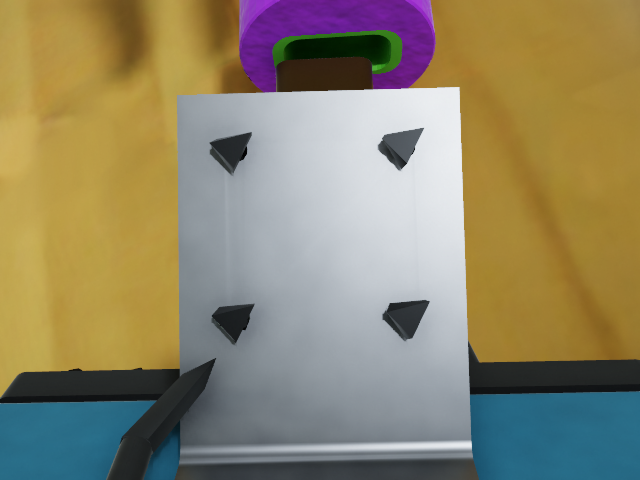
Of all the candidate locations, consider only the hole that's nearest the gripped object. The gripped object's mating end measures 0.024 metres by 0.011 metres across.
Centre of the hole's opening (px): (337, 55)
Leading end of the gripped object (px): (324, 69)
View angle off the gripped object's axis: 60°
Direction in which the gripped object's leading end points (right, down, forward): [-0.02, -0.95, 0.30]
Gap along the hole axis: 3.2 mm
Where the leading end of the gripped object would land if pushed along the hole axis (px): (323, 59)
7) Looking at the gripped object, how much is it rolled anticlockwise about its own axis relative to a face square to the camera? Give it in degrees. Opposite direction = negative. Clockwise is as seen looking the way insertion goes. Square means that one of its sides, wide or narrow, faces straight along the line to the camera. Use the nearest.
1
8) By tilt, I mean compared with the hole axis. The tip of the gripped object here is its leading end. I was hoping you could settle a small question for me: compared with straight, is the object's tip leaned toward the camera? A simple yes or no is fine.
Yes
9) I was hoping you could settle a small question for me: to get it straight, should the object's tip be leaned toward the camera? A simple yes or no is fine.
No
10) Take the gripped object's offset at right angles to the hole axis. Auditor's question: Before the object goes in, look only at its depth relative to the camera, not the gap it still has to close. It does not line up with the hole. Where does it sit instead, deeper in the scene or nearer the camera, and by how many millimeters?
Deeper in the scene, 1.1 mm
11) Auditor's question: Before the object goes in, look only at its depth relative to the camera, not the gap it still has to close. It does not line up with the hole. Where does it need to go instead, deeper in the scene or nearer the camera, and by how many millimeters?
Nearer the camera, 1.1 mm
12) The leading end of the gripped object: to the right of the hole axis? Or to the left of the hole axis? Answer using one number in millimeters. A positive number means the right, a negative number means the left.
-3.6
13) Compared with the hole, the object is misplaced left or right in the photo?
Left
